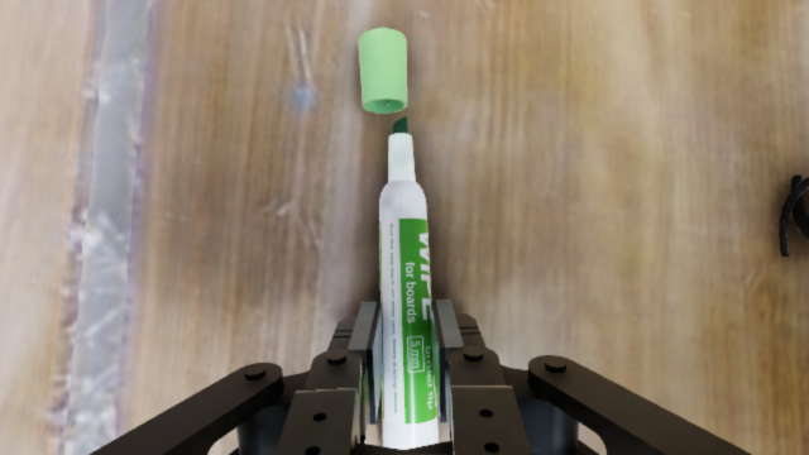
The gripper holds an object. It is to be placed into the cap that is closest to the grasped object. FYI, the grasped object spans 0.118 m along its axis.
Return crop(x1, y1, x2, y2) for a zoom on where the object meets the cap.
crop(320, 80, 480, 240)
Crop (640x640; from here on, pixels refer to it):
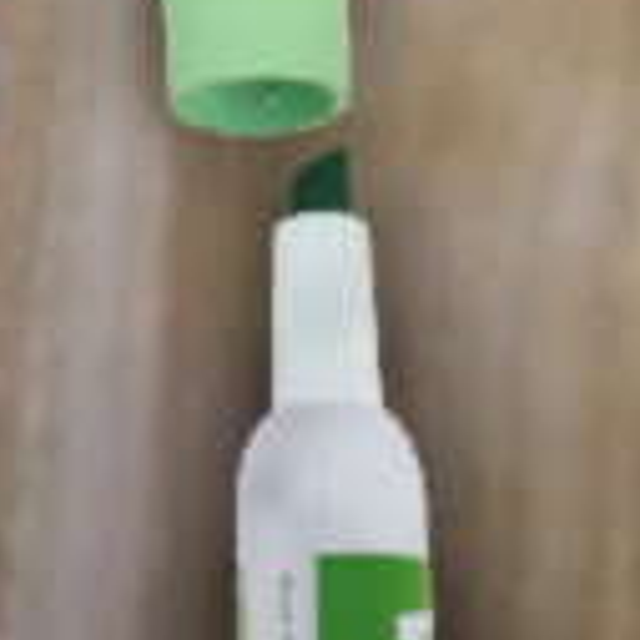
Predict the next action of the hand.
Shift the object 5.8 mm left. Then slide it straight in.
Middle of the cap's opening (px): (260, 106)
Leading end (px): (328, 149)
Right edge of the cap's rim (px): (337, 102)
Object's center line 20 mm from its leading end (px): (336, 375)
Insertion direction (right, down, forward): [-0.05, -0.99, 0.10]
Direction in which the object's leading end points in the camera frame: [-0.03, -0.99, 0.10]
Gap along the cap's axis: 4.4 mm
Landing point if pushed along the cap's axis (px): (326, 100)
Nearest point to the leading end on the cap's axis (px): (262, 155)
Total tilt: 0.9°
